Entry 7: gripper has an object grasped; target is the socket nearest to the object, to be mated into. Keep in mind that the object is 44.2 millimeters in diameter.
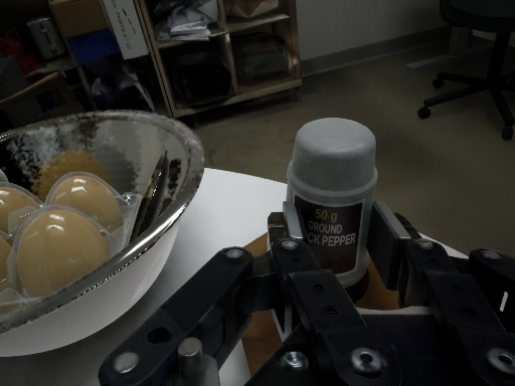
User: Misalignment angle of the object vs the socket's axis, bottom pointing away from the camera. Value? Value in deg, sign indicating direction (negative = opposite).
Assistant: -1
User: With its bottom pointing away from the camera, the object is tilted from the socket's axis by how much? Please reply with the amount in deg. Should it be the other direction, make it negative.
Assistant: -1
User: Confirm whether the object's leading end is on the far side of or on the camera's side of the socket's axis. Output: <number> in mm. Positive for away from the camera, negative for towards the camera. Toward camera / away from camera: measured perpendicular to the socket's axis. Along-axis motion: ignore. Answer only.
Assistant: 7
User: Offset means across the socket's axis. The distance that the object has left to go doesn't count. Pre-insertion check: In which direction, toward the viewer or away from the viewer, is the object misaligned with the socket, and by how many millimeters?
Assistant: Away from the viewer, 7 mm
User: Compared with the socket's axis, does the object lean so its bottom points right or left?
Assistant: left
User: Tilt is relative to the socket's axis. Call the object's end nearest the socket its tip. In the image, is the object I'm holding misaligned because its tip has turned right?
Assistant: No
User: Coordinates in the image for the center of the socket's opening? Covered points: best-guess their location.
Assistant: (321, 273)
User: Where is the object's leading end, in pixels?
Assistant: (322, 256)
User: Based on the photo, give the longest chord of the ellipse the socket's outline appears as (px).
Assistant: 93
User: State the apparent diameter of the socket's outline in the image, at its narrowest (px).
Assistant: 71
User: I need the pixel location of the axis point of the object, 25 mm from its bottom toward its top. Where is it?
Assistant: (326, 218)
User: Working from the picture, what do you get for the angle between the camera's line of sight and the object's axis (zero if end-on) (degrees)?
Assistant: 45
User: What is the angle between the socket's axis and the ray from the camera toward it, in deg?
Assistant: 41
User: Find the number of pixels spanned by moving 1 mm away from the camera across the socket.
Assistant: 1.6
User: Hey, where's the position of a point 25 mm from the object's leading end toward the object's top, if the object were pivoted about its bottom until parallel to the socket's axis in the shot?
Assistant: (321, 219)
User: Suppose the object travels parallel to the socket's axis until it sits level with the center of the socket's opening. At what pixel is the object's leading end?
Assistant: (323, 263)
